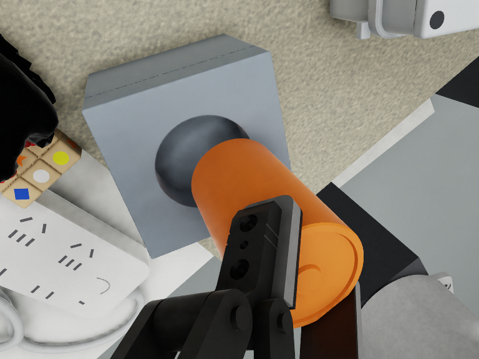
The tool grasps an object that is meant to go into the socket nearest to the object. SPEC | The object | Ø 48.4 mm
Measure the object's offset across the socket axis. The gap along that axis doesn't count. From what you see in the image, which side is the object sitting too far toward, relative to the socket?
The right
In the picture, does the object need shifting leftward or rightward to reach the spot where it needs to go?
It needs shifting leftward.
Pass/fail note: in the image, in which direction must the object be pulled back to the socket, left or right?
Left
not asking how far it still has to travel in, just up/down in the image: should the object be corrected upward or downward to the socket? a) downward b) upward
b
